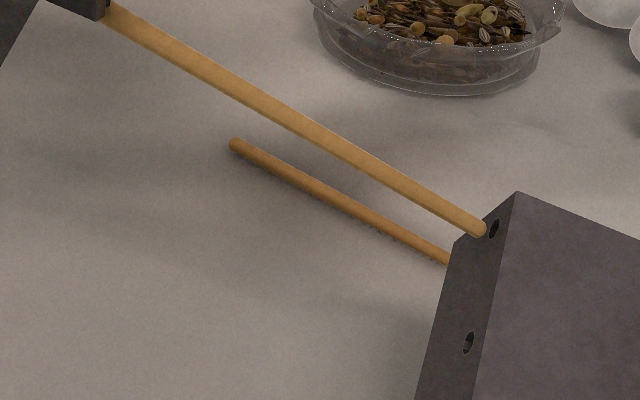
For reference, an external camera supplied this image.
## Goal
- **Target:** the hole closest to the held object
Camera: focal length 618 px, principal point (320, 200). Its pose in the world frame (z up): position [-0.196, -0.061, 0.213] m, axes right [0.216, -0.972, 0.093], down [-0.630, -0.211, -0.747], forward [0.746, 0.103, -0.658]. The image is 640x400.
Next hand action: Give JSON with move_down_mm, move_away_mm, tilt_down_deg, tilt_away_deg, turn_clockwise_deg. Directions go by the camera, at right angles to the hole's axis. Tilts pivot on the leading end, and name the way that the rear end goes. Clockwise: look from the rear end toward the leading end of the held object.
{"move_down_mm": -1.9, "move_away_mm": 2.4, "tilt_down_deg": 8, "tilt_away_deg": -1, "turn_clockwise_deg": 0}
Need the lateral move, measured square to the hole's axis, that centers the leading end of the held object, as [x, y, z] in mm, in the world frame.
[3.0, 0.0, 0.0]
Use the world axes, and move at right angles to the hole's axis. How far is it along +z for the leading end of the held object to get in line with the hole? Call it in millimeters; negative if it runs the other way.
0.0
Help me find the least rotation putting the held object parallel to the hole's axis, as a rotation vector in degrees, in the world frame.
[-6, -1, 6]
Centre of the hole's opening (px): (494, 228)
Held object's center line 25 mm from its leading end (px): (403, 185)
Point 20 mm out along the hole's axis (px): (426, 201)
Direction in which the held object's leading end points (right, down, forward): [0.86, 0.50, 0.04]
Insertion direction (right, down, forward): [0.93, 0.37, 0.05]
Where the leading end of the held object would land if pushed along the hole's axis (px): (494, 236)
